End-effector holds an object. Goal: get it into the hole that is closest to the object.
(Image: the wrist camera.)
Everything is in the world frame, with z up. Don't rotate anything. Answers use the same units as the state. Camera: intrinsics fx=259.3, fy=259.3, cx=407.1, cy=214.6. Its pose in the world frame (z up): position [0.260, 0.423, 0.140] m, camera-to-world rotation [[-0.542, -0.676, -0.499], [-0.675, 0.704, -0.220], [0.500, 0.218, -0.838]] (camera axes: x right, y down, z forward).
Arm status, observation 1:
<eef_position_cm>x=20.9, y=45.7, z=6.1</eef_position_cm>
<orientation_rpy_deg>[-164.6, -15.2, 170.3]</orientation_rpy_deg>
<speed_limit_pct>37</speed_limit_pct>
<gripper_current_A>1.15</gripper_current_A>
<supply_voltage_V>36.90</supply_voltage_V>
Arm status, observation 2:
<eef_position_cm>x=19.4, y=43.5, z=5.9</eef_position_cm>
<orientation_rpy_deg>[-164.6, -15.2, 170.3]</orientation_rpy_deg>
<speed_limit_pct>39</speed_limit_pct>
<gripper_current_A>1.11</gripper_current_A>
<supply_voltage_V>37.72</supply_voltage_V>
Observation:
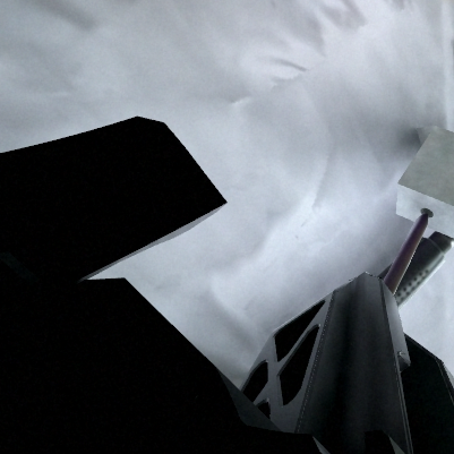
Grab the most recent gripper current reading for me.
1.11 A
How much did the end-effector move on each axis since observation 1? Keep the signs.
x=-1.5, y=-2.2, z=-0.2
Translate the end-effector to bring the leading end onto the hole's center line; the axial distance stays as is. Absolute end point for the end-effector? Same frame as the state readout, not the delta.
x=19.4, y=43.5, z=5.9
